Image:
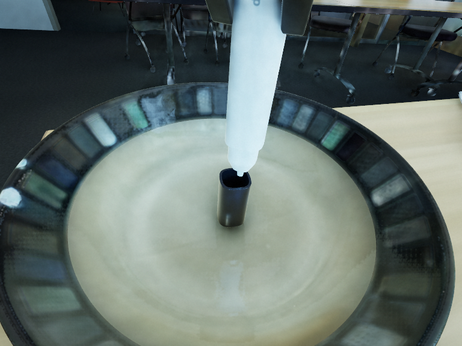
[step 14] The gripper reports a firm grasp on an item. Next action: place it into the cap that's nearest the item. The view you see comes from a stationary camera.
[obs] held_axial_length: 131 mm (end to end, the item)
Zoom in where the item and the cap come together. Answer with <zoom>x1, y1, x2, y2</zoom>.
<zoom>190, 90, 310, 210</zoom>
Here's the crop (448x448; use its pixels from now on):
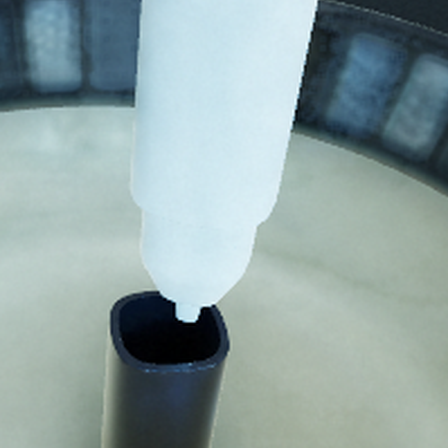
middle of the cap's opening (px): (168, 328)
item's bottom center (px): (187, 317)
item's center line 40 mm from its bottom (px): (219, 76)
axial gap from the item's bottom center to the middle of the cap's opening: 4.6 mm
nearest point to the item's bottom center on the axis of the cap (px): (171, 306)
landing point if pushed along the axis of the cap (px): (184, 339)
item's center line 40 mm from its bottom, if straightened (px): (220, 63)
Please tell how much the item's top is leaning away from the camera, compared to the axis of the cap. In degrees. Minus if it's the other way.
-4
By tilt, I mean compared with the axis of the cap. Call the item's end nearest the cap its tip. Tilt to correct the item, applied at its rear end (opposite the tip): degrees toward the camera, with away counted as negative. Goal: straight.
-4°
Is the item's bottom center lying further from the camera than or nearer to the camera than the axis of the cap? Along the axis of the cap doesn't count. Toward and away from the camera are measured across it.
nearer
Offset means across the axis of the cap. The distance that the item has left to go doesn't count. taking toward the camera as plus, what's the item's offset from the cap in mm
+2.0 mm
